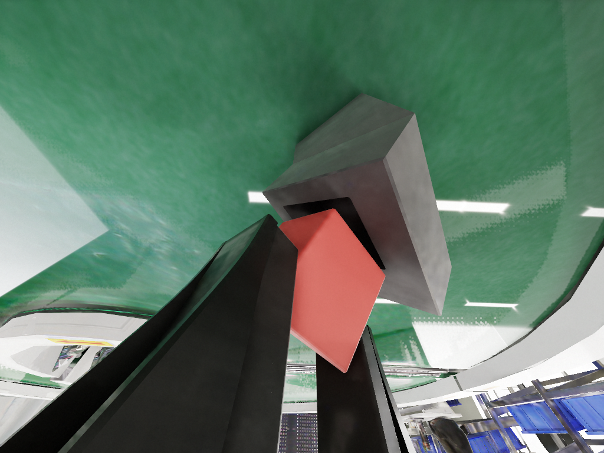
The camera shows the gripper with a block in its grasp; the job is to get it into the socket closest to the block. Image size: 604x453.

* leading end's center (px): (329, 245)
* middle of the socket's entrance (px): (330, 235)
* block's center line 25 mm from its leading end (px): (296, 296)
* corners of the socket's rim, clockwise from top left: (282, 206), (349, 196), (386, 270), (320, 257)
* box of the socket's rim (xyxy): [282, 196, 386, 270]
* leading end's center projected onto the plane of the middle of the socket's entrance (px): (333, 239)
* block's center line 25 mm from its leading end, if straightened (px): (295, 295)
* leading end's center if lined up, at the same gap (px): (326, 241)
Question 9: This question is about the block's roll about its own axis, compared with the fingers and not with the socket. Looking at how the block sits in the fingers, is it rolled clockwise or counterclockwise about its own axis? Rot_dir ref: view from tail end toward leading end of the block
counterclockwise
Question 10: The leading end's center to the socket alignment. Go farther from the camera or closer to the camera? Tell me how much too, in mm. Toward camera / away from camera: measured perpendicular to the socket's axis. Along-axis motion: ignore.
closer, 1.6 mm
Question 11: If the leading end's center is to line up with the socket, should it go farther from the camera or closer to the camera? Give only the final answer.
closer
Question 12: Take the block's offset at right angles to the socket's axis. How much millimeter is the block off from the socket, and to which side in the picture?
1.8 mm to the right
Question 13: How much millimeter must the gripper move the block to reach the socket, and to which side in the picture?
1.8 mm to the left
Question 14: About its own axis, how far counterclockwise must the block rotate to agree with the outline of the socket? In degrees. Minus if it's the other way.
-9
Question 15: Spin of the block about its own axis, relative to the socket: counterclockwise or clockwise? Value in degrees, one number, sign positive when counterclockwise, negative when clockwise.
9
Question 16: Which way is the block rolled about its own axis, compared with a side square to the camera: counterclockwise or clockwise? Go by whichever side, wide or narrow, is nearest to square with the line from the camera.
clockwise
